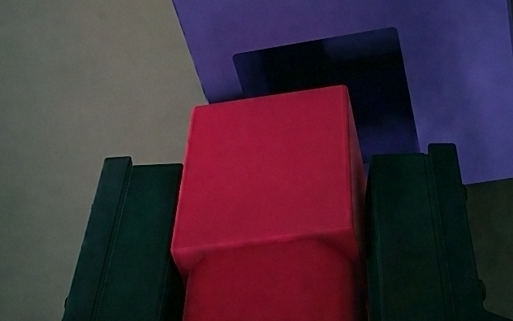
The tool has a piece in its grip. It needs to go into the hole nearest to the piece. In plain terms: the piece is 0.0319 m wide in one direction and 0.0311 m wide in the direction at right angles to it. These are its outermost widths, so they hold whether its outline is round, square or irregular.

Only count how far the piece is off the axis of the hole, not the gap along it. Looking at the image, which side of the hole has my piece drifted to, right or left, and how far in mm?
Left, 9 mm
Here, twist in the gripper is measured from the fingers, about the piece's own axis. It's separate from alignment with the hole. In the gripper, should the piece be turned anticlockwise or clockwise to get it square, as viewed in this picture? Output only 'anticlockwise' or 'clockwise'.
clockwise
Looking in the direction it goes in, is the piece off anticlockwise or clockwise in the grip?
anticlockwise
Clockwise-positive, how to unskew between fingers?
+7°
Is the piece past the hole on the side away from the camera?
Yes
